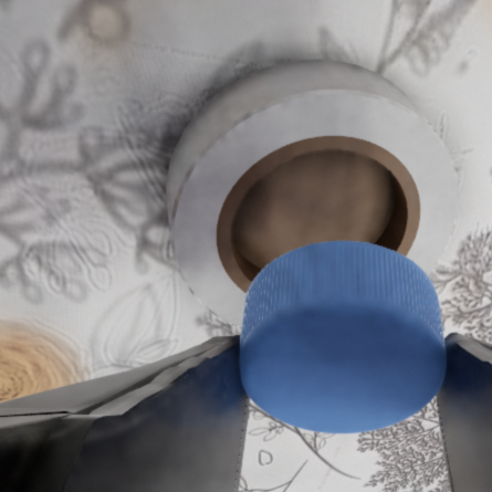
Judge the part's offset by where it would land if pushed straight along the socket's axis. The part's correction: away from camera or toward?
Away from the camera.

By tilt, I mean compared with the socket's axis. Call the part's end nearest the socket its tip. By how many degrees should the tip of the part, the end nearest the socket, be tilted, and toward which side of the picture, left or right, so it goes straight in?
14° to the left

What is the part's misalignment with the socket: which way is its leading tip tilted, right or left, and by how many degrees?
Right, 14 degrees

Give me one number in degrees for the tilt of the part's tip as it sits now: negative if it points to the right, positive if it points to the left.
-14°

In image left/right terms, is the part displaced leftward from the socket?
Yes

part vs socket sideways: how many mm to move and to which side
2.0 mm, right
